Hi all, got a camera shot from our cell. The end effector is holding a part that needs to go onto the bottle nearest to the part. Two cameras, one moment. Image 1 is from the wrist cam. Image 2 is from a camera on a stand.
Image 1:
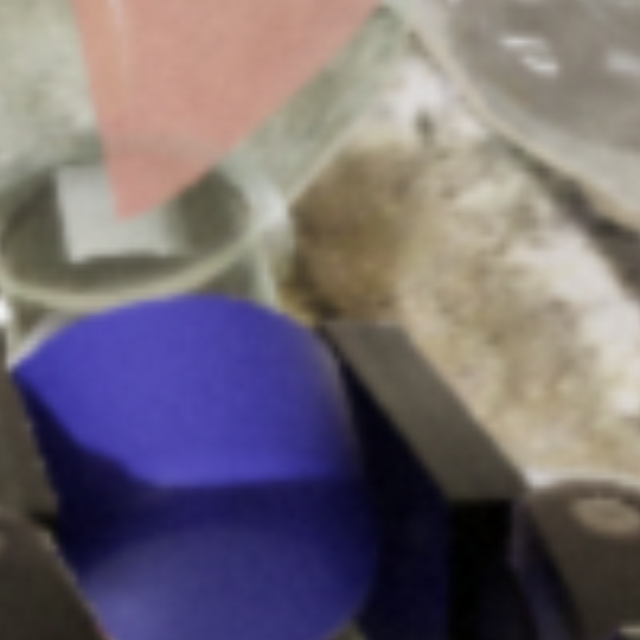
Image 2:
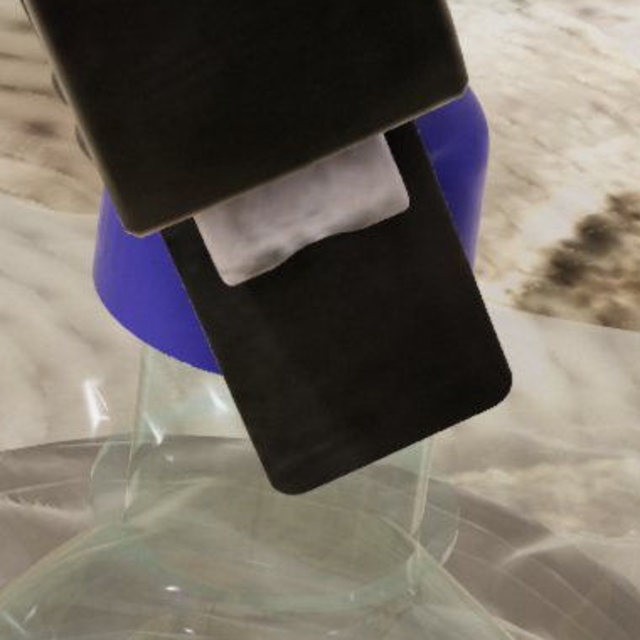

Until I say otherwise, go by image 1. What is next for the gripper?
Move the part 2.1 mm to the far side. Then guide it straight on.
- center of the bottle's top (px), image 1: x=151, y=371
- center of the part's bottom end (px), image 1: x=163, y=413
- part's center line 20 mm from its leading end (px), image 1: x=204, y=607
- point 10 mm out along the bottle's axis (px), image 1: x=169, y=457
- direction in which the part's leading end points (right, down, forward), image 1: [-0.06, -0.69, 0.72]
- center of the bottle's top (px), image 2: x=293, y=358
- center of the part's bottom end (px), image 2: x=279, y=291
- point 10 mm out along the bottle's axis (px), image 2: x=306, y=256
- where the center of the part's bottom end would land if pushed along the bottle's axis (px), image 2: x=270, y=361
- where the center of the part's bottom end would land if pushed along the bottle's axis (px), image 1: x=151, y=356
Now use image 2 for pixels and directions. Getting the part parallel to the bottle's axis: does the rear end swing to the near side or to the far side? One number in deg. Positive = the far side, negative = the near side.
-1
